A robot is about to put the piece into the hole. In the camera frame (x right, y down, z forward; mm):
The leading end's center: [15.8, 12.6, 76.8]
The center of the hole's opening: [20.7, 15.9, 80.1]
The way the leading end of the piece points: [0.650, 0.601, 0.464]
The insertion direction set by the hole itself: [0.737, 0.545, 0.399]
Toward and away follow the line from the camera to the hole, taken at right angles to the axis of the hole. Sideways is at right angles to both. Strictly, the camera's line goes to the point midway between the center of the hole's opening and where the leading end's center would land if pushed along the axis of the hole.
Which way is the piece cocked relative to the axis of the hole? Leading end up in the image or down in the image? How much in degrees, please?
5.5° down

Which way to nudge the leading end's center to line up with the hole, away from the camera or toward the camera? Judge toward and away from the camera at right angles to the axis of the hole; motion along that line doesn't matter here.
away

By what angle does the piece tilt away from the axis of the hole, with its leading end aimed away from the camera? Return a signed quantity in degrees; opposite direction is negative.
+4.3

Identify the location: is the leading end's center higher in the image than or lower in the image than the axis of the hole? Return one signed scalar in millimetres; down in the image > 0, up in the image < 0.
+0.3
